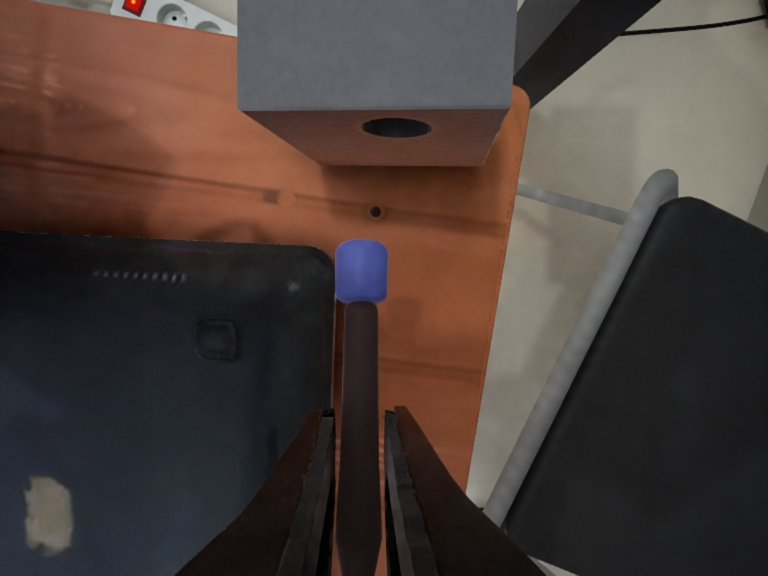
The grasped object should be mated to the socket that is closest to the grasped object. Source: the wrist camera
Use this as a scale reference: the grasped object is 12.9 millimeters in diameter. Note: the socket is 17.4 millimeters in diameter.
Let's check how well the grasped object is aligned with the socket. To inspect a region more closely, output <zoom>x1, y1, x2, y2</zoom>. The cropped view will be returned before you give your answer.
<zoom>160, 100, 540, 480</zoom>
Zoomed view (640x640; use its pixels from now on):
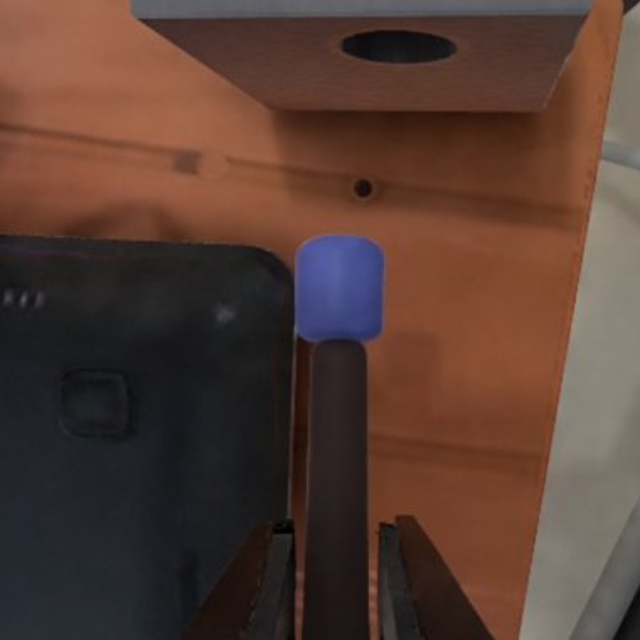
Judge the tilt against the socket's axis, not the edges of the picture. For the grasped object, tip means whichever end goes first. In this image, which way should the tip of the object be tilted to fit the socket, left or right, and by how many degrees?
Right, 2 degrees
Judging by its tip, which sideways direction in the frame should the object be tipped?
Right
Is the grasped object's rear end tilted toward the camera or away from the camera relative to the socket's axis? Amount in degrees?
toward, 16 deg
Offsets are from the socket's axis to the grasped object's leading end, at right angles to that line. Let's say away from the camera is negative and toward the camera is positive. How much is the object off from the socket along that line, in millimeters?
+4.5 mm
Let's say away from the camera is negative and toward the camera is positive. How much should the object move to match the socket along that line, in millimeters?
-4.5 mm
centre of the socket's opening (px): [398, 48]
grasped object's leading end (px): [340, 241]
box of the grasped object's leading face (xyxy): [297, 229, 383, 253]
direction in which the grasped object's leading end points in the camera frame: [0.00, -0.98, 0.18]
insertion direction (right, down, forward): [0.04, -0.99, -0.10]
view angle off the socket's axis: 75 deg
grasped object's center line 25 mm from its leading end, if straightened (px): [335, 409]
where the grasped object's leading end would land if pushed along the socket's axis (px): [346, 37]
